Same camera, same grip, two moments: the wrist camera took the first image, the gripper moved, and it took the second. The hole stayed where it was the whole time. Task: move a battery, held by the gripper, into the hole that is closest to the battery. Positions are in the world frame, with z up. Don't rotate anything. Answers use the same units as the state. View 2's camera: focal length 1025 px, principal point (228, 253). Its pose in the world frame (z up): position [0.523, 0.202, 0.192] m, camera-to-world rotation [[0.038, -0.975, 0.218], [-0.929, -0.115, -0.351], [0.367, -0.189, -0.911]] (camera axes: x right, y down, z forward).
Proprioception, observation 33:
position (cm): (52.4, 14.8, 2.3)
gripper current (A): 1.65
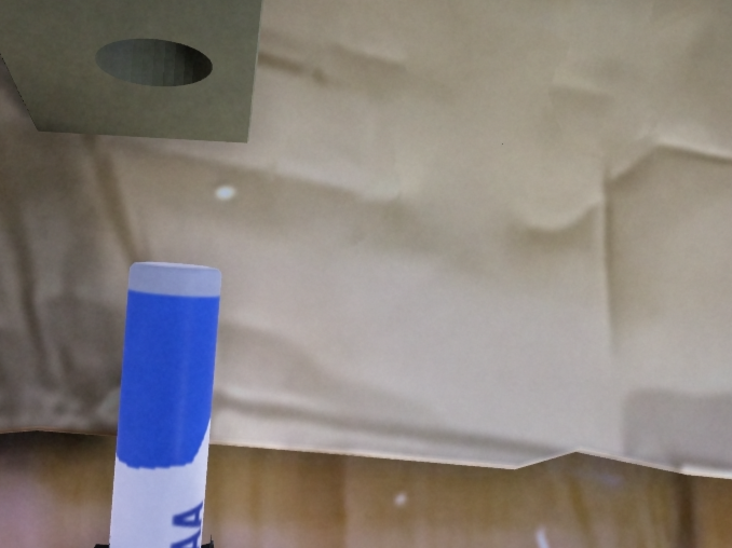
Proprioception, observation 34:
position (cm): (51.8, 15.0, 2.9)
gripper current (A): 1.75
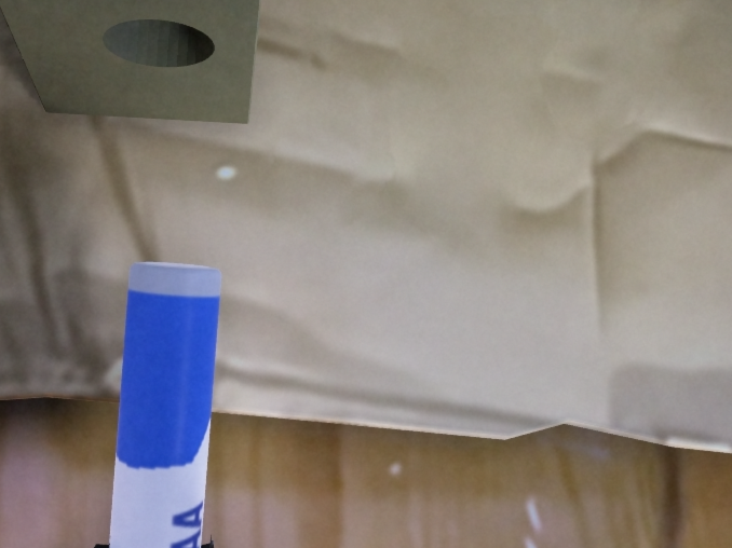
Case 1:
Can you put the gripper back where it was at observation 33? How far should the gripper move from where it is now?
(0.6, -0.2, -0.6)
